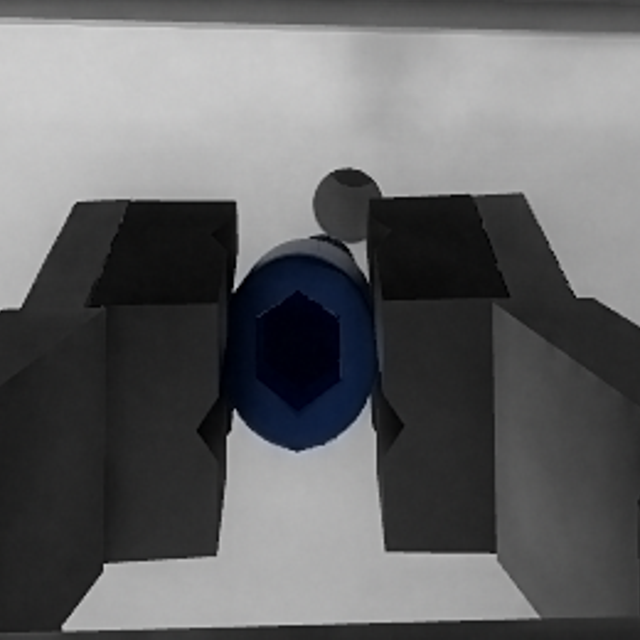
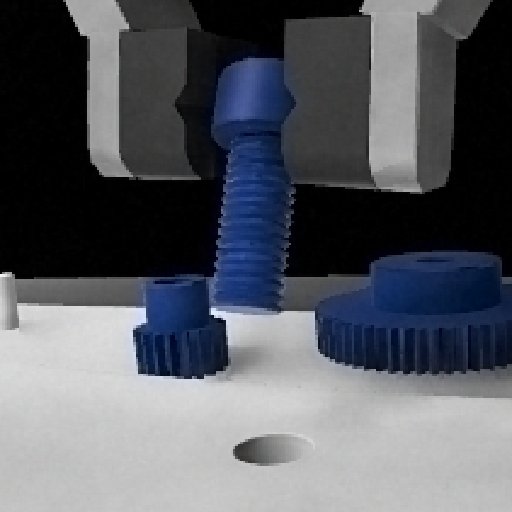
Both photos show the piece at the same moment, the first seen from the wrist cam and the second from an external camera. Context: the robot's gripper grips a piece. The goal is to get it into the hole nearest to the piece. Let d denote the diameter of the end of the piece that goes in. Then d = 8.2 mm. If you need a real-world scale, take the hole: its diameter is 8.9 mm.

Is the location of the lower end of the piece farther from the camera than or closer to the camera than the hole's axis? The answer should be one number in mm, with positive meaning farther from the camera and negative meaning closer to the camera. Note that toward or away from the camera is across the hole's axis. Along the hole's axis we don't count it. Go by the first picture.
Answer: 0

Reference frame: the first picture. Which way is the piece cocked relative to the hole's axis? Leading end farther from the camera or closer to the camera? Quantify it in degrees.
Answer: 21° farther

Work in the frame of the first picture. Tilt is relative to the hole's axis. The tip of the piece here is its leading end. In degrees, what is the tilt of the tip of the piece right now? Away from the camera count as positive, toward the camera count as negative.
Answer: +21°
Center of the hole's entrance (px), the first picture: [348, 205]
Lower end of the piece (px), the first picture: [321, 278]
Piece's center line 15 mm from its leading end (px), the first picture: [310, 310]
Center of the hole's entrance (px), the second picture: [273, 447]
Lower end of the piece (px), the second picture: [246, 311]
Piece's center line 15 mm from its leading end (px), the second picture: [260, 182]
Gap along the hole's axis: 16 mm
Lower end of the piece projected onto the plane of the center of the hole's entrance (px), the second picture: [258, 444]
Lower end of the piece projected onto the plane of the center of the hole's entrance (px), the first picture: [332, 202]

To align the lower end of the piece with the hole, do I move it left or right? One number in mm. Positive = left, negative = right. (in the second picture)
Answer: -2

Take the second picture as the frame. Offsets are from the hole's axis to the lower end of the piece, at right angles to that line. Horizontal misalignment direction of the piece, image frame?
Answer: left
